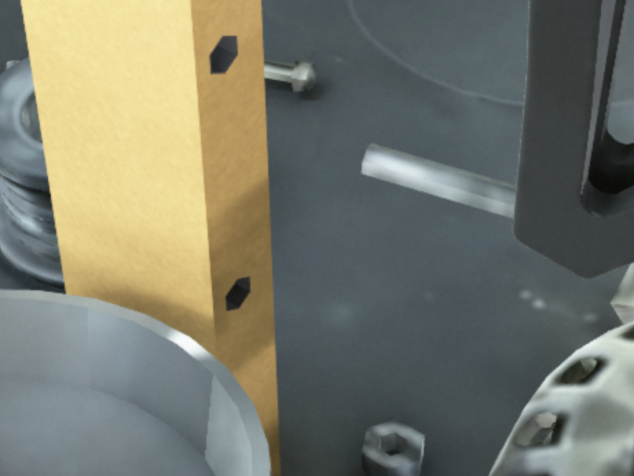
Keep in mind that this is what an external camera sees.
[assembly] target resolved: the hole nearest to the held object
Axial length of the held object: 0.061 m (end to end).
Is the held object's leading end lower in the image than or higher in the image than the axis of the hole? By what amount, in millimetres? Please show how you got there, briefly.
Leading end at (366, 158), hole at (223, 54)
Gap along the axis ≈ 33.6 mm
Pushed straight in, it lands at (211, 81)
Its miss has a component of 29.0 px down in the image
Scale that way ≈ 5.87 px/mm
Offset = 29.0 / 5.87 = 4.9 mm
Answer: Lower, 4.9 mm
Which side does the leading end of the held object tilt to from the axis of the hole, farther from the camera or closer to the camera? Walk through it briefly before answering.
If it were straight, the held object would be seen about 62° from end-on
It's seen about 79° from end-on
Its back end leans 79 - 62 = 17° farther from the camera, so its leading end points closer to the camera
Answer: Closer
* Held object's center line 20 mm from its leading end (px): (485, 193)
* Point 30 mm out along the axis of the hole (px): (362, 122)
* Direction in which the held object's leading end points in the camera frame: [-0.93, -0.29, 0.23]
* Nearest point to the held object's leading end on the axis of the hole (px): (380, 130)
